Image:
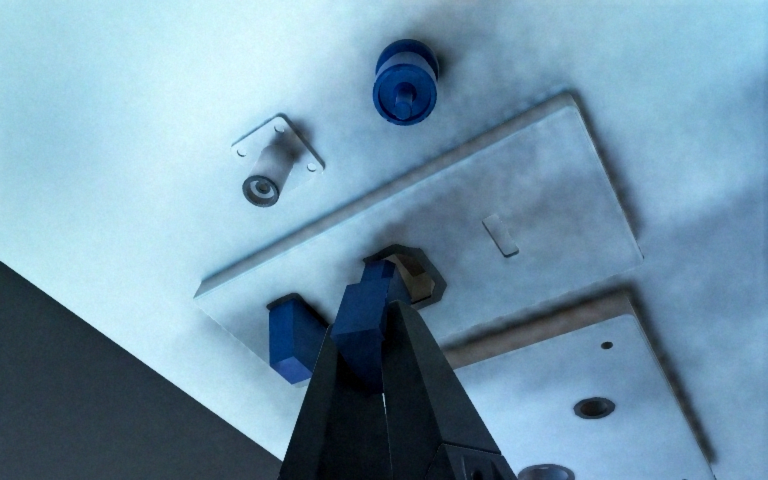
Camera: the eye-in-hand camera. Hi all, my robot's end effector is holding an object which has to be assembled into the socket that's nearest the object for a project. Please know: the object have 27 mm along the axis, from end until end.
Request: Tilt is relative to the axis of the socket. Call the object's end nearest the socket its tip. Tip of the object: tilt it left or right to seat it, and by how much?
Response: Left by 5.0°
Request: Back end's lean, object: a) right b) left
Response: b
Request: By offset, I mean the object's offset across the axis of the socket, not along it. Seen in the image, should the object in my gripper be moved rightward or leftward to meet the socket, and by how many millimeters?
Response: Rightward, 5.0 mm
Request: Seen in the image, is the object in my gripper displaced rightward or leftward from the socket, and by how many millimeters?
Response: Leftward, 5.0 mm
